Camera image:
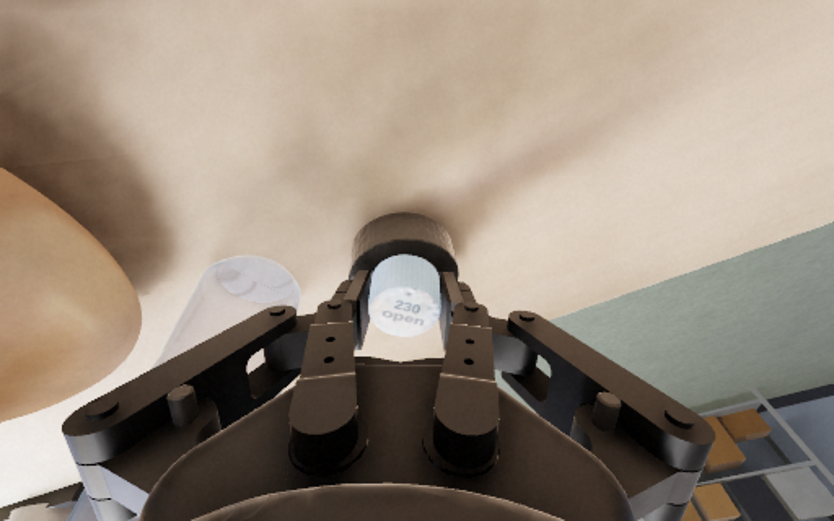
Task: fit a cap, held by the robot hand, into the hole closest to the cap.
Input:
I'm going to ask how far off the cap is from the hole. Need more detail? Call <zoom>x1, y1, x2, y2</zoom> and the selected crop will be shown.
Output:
<zoom>330, 170, 500, 340</zoom>
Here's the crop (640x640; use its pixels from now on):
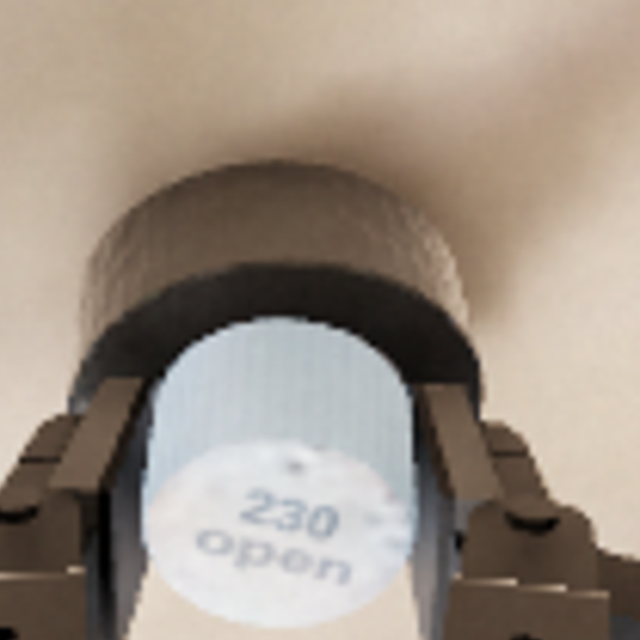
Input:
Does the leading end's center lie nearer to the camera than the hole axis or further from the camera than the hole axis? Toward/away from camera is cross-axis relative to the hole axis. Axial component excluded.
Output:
nearer
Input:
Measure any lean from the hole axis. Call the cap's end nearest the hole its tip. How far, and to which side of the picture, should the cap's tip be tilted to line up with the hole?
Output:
5° to the left
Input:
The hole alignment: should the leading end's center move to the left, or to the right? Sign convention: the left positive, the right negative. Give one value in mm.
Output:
1
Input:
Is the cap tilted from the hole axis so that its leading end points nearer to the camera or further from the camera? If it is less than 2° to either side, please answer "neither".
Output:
further
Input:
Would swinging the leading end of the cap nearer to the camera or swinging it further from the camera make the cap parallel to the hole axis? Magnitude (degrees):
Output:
nearer, 8°
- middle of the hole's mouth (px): (279, 420)
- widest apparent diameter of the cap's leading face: 256 px
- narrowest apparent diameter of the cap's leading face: 194 px
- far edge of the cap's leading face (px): (290, 511)
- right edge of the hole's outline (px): (410, 408)
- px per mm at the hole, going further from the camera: 4.9
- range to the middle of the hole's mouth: 16.6 cm
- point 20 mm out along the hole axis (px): (289, 536)
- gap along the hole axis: 4 mm
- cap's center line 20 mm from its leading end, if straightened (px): (294, 539)
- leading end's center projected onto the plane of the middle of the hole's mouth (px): (281, 399)
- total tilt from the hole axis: 9°
